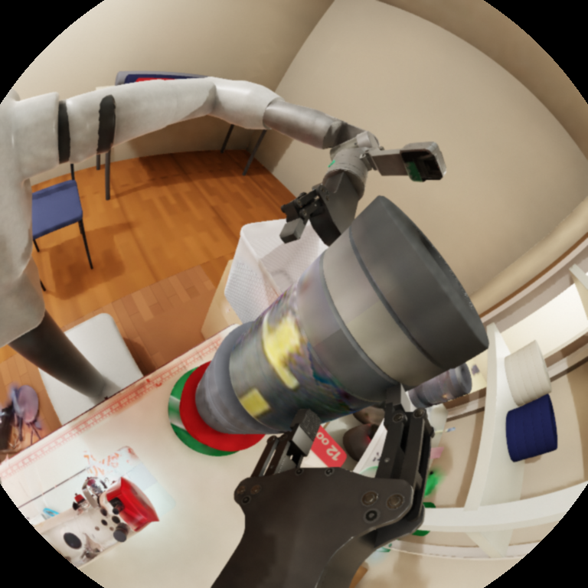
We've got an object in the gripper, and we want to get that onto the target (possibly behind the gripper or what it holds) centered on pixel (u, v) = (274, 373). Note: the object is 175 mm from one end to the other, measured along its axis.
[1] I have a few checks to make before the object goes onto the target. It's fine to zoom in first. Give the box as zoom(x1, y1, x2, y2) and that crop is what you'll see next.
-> zoom(170, 160, 510, 500)
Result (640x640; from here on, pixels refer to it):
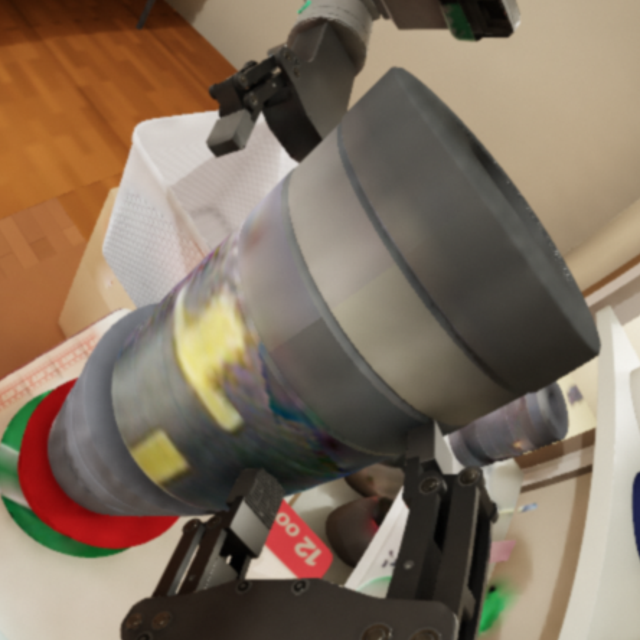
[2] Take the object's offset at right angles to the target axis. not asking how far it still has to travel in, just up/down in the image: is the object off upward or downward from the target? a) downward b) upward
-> a
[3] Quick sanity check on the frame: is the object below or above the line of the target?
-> Below
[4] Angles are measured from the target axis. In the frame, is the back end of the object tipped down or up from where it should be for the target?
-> up
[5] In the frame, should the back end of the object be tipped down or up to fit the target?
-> down
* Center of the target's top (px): (196, 402)
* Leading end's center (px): (211, 405)
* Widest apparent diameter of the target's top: 223 px
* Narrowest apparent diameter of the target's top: 196 px
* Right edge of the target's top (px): (291, 415)
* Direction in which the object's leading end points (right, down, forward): [-0.58, 0.56, 0.59]
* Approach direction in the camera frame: [-0.47, 0.52, 0.72]
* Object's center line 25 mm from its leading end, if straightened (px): (233, 393)
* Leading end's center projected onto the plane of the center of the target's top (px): (199, 412)
